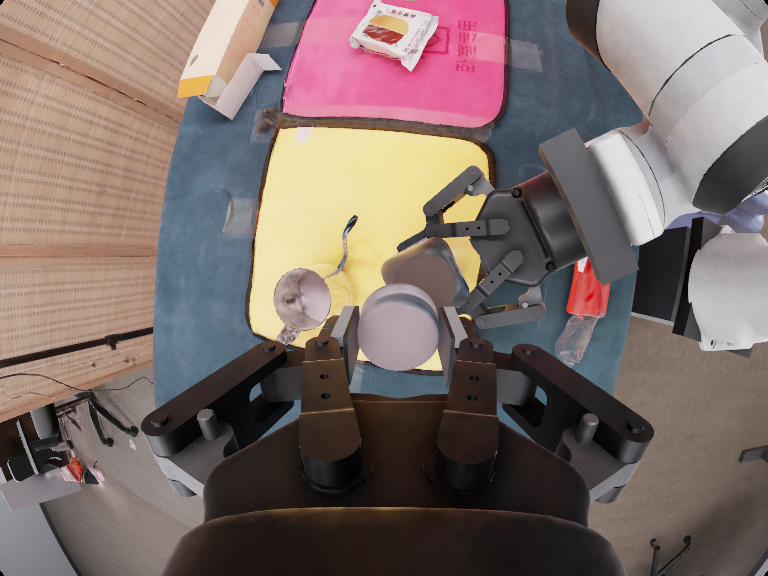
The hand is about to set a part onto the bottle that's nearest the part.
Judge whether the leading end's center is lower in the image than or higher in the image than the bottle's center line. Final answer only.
Lower
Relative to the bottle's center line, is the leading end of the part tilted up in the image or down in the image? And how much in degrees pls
20° up
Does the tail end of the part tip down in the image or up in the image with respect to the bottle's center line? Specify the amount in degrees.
20° down
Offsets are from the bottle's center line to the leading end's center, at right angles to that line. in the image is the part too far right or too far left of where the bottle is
too far left
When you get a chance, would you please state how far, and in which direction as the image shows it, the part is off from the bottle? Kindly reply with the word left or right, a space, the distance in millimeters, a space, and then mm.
left 13.1 mm
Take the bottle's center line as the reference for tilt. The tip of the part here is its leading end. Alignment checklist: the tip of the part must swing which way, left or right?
right
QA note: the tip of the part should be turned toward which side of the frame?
Right
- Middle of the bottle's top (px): [425, 286]
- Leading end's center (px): [398, 318]
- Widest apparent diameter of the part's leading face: 77 px
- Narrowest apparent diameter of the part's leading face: 67 px
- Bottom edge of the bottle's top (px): [424, 316]
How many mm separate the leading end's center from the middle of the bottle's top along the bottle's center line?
Hard to tell from nearly end-on: probably 0 to 18 mm. A look from the side would help.
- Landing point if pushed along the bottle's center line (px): [400, 316]
